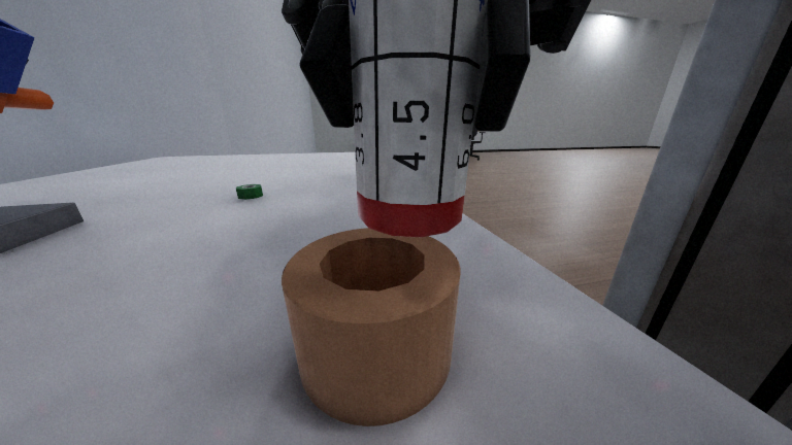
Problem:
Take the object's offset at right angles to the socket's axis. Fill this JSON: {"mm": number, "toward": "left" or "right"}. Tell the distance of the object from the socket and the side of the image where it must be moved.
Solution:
{"mm": 11.5, "toward": "left"}
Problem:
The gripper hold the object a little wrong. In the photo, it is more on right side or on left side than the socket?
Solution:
Right side
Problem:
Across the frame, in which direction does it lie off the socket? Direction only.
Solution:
right
